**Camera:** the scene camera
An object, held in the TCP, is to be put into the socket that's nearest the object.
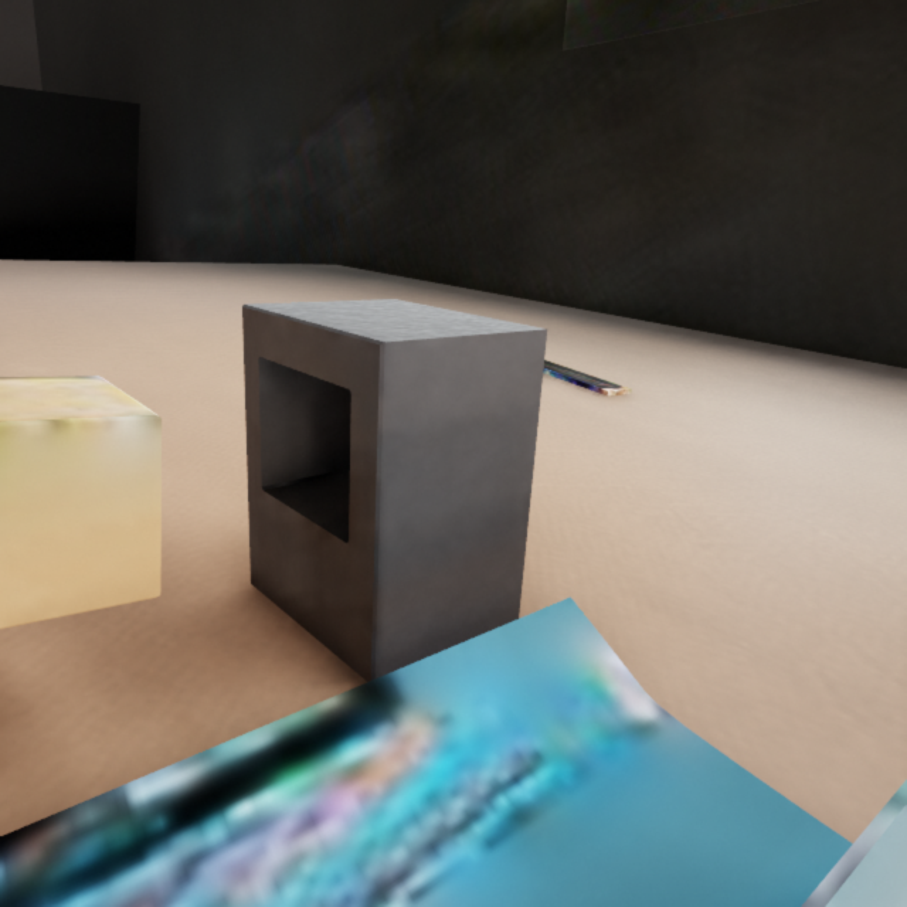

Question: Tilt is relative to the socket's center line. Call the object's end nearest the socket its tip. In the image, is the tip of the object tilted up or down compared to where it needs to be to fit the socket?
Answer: down
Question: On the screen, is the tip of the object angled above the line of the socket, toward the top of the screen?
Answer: No
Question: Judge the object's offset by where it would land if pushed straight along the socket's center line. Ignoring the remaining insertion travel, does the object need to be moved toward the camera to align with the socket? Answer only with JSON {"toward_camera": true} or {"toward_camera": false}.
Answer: {"toward_camera": false}
